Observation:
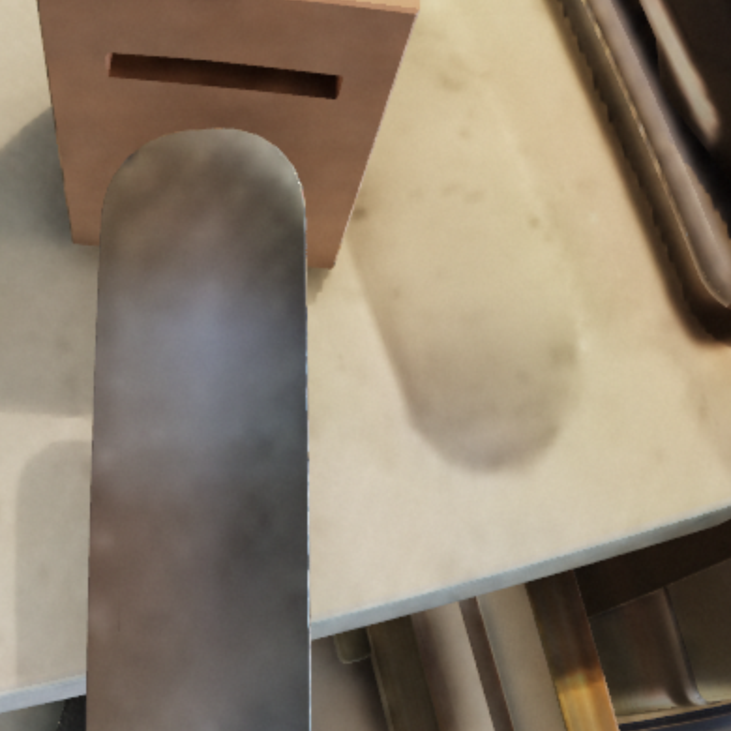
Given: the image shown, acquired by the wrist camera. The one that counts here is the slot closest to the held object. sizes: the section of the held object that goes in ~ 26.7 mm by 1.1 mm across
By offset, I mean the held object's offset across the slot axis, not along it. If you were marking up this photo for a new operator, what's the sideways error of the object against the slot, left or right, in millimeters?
Left, 2.2 mm

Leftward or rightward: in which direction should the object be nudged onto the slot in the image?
Rightward

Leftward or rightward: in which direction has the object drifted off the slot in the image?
Leftward

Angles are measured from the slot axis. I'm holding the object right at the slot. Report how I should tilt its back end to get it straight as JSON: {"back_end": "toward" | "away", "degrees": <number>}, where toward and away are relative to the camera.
{"back_end": "toward", "degrees": 7.7}

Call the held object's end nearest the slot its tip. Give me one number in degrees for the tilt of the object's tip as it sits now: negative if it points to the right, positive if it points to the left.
+5.6°

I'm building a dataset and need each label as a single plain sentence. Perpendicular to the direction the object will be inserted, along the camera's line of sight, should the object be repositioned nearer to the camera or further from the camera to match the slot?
It should be repositioned further from the camera.

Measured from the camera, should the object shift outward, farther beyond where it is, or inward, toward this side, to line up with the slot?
Outward

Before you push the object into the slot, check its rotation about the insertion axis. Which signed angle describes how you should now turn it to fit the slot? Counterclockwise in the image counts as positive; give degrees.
-14.1°
